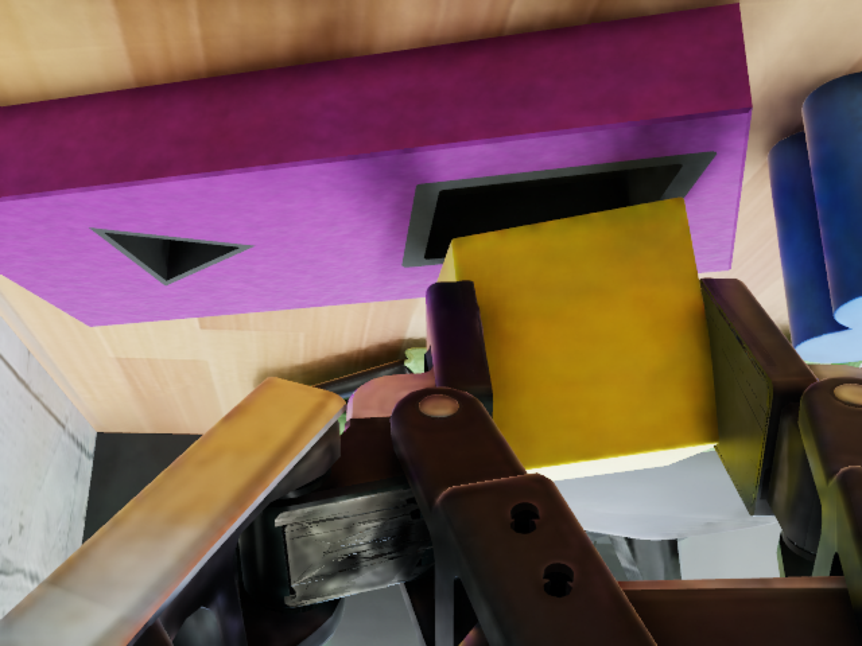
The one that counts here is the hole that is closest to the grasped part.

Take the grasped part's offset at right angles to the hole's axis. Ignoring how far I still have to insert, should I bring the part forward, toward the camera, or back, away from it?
I should bring it forward.
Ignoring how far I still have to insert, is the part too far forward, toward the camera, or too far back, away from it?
It's too far back.
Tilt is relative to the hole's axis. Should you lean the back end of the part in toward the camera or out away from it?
toward
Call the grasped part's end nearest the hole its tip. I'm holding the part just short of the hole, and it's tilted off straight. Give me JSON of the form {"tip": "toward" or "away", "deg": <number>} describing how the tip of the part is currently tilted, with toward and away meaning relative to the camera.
{"tip": "toward", "deg": 5}
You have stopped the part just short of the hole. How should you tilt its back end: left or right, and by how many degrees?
Left, 5°
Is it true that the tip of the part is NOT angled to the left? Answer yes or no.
no
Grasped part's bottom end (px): (547, 246)
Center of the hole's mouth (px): (540, 216)
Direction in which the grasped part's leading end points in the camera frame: [-0.11, -0.96, 0.25]
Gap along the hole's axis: 4.2 mm
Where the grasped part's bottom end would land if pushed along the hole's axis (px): (546, 224)
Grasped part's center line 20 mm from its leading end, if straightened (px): (552, 352)
